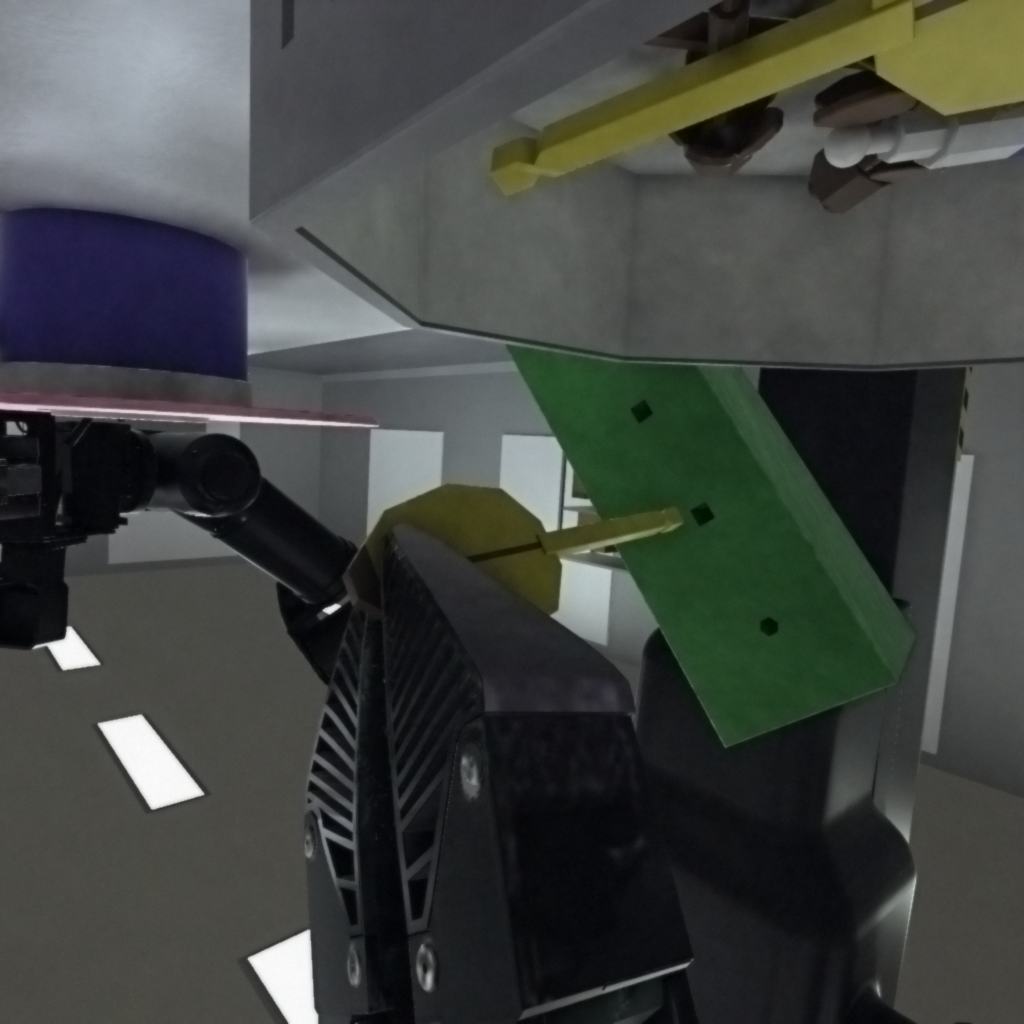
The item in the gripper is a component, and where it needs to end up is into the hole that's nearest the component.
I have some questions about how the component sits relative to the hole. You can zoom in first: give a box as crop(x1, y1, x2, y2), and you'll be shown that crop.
crop(590, 480, 730, 620)
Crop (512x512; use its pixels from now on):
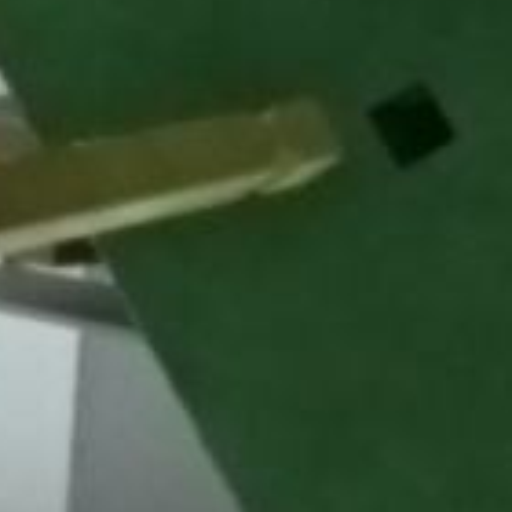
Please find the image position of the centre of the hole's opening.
(411, 125)
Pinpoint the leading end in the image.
(307, 141)
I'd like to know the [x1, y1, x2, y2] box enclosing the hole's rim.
[365, 77, 458, 171]
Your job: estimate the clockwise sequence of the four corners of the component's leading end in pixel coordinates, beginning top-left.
(269, 128), (315, 96), (347, 154), (300, 186)
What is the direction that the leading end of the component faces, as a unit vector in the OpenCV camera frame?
[0.74, -0.12, 0.67]
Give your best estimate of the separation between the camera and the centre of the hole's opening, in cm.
21.2 cm
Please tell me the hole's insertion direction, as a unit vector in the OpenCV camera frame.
[0.57, -0.06, 0.82]
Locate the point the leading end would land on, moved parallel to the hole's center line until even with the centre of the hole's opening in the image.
(409, 123)
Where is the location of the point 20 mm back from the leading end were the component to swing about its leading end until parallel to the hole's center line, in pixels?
(198, 161)
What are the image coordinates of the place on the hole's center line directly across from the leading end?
(310, 143)
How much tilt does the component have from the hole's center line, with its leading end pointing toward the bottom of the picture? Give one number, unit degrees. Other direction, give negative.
-1
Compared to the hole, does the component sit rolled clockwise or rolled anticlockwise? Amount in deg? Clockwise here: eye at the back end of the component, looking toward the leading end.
0 deg
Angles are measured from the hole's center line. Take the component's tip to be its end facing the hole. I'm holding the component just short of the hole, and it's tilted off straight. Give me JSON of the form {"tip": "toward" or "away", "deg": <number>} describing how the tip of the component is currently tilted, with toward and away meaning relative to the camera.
{"tip": "toward", "deg": 13}
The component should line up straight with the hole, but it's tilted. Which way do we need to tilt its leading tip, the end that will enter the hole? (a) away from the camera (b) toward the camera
a
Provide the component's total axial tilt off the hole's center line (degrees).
13 deg
